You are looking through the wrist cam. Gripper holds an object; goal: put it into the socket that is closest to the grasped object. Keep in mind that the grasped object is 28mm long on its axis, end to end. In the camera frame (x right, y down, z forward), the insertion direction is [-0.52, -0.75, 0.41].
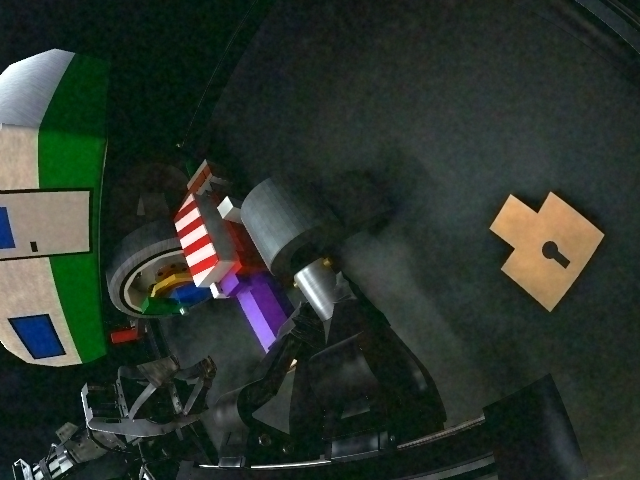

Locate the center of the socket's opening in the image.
(308, 251)

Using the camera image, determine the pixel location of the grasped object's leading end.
(308, 267)

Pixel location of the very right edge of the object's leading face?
(323, 257)

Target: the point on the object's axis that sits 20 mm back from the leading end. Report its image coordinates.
(329, 298)

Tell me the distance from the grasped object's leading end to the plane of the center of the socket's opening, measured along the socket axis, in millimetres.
8.2 mm

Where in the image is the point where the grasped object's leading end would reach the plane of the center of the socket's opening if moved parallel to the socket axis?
(300, 255)

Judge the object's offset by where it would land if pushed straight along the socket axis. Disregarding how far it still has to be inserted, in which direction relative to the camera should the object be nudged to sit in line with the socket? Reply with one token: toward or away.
away

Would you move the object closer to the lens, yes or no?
No

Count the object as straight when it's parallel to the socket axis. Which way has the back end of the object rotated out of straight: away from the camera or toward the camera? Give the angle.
Away from the camera, 15°
